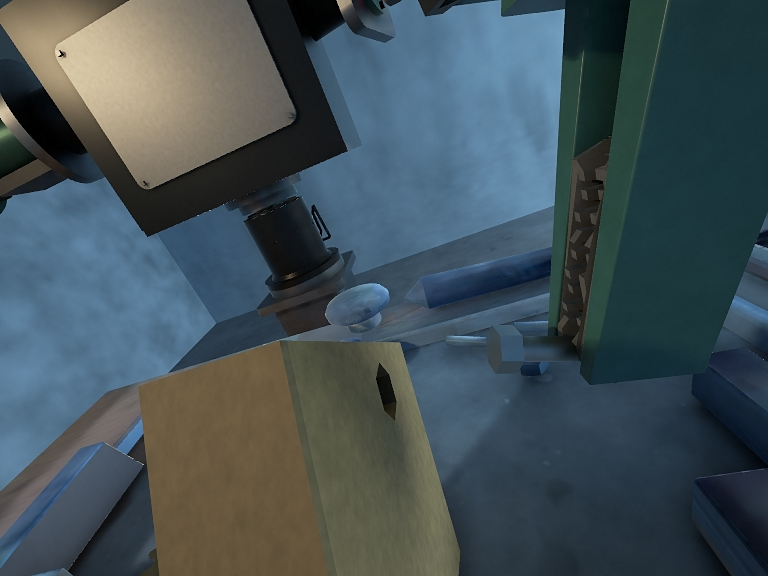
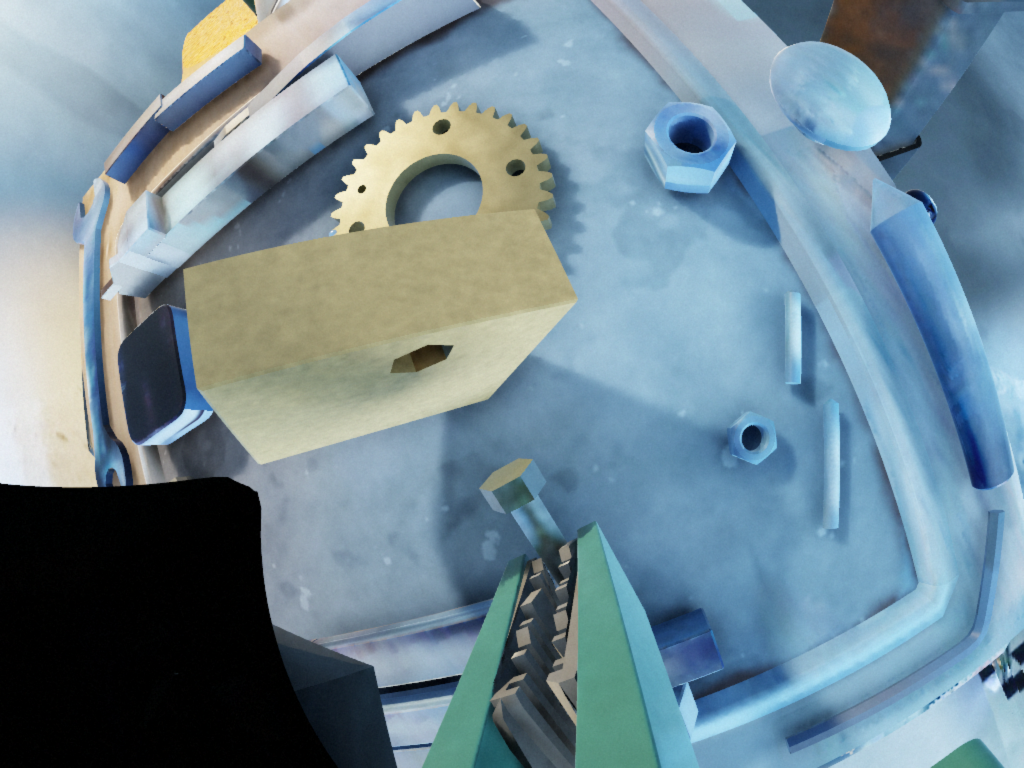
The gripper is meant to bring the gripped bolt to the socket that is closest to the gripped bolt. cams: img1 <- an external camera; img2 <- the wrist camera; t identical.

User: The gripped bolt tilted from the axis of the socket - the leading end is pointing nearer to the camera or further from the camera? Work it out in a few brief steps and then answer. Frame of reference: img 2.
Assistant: If it were straight, the gripped bolt would be seen about 87° from end-on
It's seen about 107° from end-on
Its back end leans 107 - 87 = 20° further from the camera, so its leading end points nearer to the camera
So: nearer
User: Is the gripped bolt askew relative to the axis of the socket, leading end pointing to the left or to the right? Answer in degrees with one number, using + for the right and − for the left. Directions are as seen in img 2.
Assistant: -11
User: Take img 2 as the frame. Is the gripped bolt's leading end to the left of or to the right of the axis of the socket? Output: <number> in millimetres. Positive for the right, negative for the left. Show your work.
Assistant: Leading end at (505, 474), socket at (421, 359)
Gap along the axis ≈ 25.7 mm
Pushed straight in, it lands at (457, 346)
Its miss has a component of 38.0 px to the right
Scale that way ≈ 5.27 px/mm
Offset = 38.0 / 5.27 = 7.2 mm
So: 7.2
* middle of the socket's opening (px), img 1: (386, 391)
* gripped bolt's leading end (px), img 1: (493, 349)
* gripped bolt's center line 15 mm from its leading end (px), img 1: (556, 348)
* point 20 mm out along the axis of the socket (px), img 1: (472, 367)
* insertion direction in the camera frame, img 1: [-0.93, 0.31, 0.20]
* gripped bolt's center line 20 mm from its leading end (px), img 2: (558, 557)
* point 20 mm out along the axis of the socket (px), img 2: (457, 458)
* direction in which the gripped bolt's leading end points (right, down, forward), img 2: [-0.50, -0.85, -0.15]
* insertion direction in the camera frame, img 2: [-0.36, -0.91, 0.22]
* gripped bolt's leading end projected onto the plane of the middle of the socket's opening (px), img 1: (391, 377)
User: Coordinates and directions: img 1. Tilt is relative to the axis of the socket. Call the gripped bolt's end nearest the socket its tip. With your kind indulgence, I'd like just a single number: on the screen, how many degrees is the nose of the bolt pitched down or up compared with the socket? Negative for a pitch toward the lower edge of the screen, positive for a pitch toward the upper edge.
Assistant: +14°
